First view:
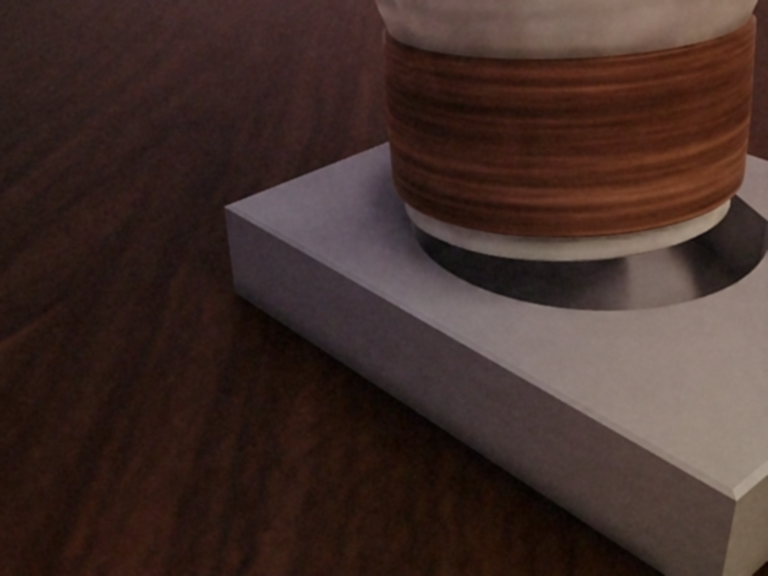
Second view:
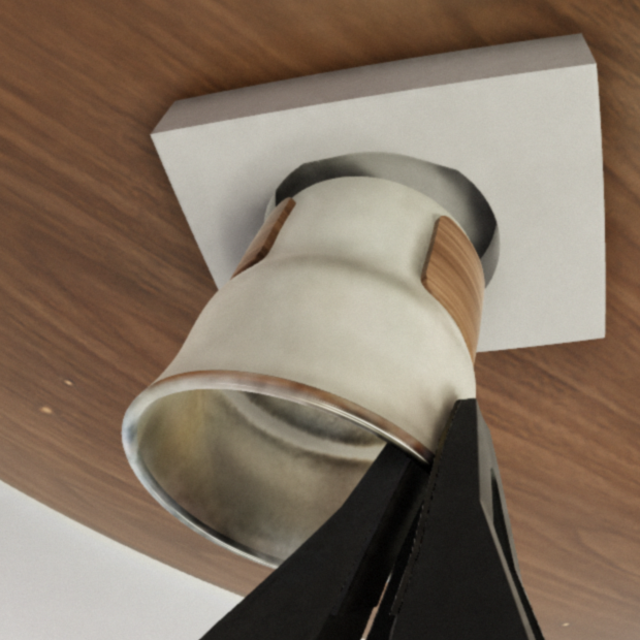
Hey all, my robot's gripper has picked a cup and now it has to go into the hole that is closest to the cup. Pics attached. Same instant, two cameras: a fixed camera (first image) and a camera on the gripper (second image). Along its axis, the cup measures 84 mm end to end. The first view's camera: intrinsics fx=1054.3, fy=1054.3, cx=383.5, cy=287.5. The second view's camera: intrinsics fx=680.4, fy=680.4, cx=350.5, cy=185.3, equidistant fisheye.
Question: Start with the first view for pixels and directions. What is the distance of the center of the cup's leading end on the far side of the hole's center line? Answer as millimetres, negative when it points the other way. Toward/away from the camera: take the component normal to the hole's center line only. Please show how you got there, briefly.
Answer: The first view: leading end at (563, 200), hole at (586, 215)
The second view: leading end at (372, 266), hole at (380, 248)
Let g be the gap along the axis, d the offset away from the first view's camera, and s the offset to the right in the first view
s ≈ -4.7 mm
In the first view it looks 2.8 mm out along the axis: 0.89 g + 0.46 d + 0.01 s = 2.8
In the second view it looks -1.6 mm across the axis (right is positive): -0.83 d + 0.55 s = -1.6
Solving: g = 3.8 mm, d = -1.2 mm
Final answer: -1.2

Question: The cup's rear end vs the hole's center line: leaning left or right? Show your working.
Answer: Leading end at (563, 200)
30 mm back along its center line: (563, 53)
If it were straight, that would be at (572, 58)
The difference has a component of 9.0 px left
At about 5.33 px/mm, that's 9.0 / 5.33 = 1.7 mm
Its rear end leans asin(1.7 / 30) = 3° that way, so its leading end points right
Final answer: Left

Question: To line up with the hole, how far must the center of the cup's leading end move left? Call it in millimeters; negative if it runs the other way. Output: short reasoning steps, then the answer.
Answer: Leading end at (563, 200), hole at (586, 215)
Gap along the axis ≈ 3.8 mm
Pushed straight in, it lands at (562, 216)
Its miss has a component of 23.3 px left
Scale that way ≈ 4.94 px/mm
Offset = 23.3 / 4.94 = 4.7 mm
Final answer: -4.7

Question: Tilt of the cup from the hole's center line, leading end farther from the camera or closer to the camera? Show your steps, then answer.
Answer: If it were straight, the cup would be seen about 63° from end-on
It's seen about 69° from end-on
Its rear end leans 69 - 63 = 6° farther from the camera, so its leading end points closer to the camera
Final answer: Closer
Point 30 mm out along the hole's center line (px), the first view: (596, 76)
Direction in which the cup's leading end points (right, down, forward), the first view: [0.07, 0.90, 0.42]
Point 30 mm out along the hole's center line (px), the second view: (369, 318)
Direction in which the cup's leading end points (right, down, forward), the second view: [0.24, -0.52, 0.82]
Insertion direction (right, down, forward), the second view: [0.13, -0.55, 0.82]
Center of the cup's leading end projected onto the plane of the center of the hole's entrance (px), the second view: (373, 258)
